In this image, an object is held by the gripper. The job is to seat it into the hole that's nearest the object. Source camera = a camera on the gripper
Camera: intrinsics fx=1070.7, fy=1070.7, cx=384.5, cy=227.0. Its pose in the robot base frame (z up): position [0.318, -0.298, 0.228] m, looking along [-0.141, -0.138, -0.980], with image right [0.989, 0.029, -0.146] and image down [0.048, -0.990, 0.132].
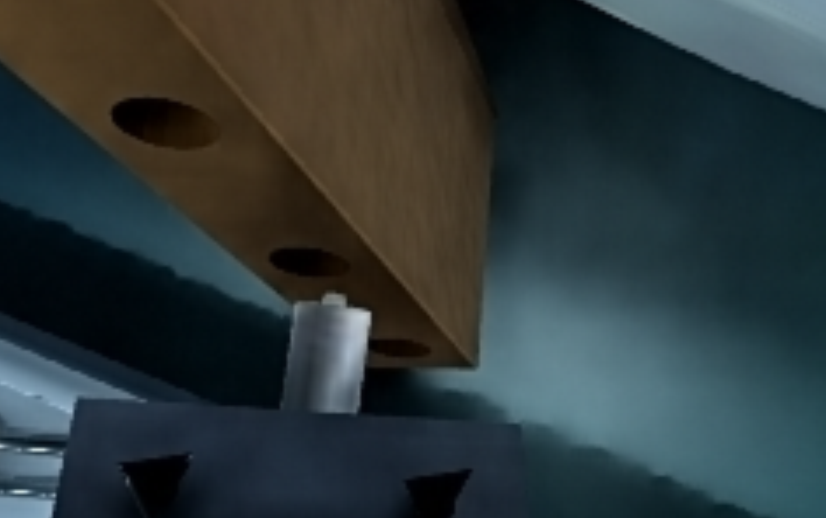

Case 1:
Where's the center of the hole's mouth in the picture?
[309, 263]
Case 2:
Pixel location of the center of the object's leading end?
[335, 293]
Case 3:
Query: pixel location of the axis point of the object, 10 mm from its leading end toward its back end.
[325, 365]
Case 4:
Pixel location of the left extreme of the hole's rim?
[267, 257]
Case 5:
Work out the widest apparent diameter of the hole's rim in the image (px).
83 px
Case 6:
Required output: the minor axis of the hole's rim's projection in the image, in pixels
28 px
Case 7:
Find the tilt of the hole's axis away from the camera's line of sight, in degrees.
70°
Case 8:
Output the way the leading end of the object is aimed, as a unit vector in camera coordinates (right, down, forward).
[0.13, -0.98, 0.13]
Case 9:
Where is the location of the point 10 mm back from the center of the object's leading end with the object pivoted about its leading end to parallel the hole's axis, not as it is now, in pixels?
[326, 363]
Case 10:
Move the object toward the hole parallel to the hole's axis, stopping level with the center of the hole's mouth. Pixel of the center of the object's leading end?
[337, 277]
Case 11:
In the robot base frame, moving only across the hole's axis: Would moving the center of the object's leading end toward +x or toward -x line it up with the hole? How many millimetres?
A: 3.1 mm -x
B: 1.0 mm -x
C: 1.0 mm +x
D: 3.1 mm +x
A
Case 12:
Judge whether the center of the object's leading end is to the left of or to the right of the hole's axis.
Right
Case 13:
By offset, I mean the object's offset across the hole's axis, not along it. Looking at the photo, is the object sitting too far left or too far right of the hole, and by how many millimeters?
Too far right, 4.0 mm
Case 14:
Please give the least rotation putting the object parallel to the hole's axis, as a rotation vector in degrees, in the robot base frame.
[-14, 2, 3]
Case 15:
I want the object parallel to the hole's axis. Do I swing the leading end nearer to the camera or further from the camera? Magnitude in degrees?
Further, 15°
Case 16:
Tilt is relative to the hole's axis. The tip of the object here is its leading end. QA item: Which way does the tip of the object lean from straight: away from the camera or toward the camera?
The tip leans 15° toward the camera.
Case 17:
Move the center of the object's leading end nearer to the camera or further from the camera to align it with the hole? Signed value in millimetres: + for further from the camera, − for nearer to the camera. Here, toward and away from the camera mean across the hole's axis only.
-4.3
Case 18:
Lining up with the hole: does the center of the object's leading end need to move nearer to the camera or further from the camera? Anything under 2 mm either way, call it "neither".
Nearer
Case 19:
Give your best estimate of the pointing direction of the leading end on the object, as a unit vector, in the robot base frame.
[0.06, 0.96, -0.28]
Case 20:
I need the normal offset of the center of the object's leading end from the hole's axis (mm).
5.9 mm
